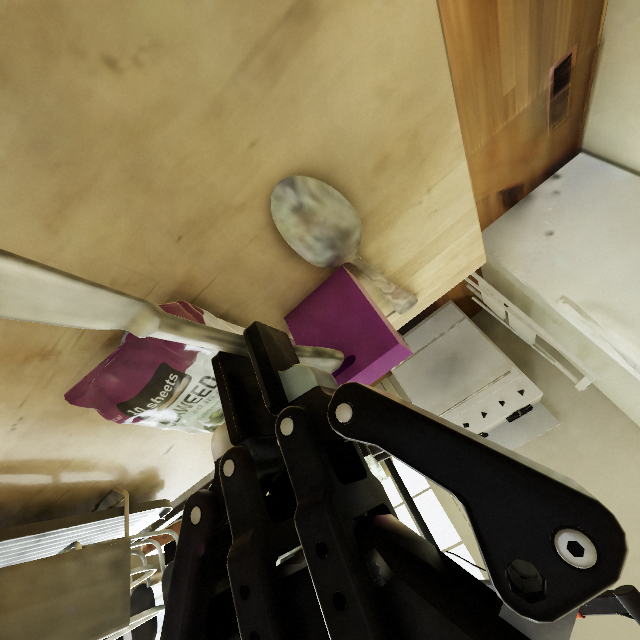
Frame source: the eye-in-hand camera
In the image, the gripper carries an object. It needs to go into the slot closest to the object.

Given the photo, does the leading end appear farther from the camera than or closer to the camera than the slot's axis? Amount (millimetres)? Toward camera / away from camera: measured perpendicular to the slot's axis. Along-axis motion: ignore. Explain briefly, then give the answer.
Leading end at [335, 367], slot at [339, 368]
Gap along the axis ≈ 1.4 mm
Pushed straight in, it lands at [336, 368]
Its miss has a component of 2.8 px farther from the camera
Scale that way ≈ 1.32 px/mm
Offset = 2.8 / 1.32 = 2.1 mm
So: farther, 2.1 mm

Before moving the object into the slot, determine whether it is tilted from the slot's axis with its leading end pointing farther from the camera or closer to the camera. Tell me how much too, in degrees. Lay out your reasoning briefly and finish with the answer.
If it were straight, the object would be seen about 33° from end-on
It's seen about 30° from end-on
Its back end leans 33 - 30 = 3° closer to the camera, so its leading end points farther from the camera
So: farther, 3 deg

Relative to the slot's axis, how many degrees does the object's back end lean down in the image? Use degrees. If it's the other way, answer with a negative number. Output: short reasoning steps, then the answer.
Leading end at [335, 367]
50 mm back along its center line: [286, 356]
If it were straight, that would be at [284, 349]
The difference has a component of 5.6 px down in the image
At about 2.01 px/mm, that's 5.6 / 2.01 = 2.8 mm
Its back end leans asin(2.8 / 50) = 3° that way, so its leading end points up in the image
So: 3
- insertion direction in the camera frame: [0.56, 0.31, 0.77]
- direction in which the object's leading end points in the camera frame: [0.53, 0.25, 0.81]
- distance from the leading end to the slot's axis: 2.1 mm
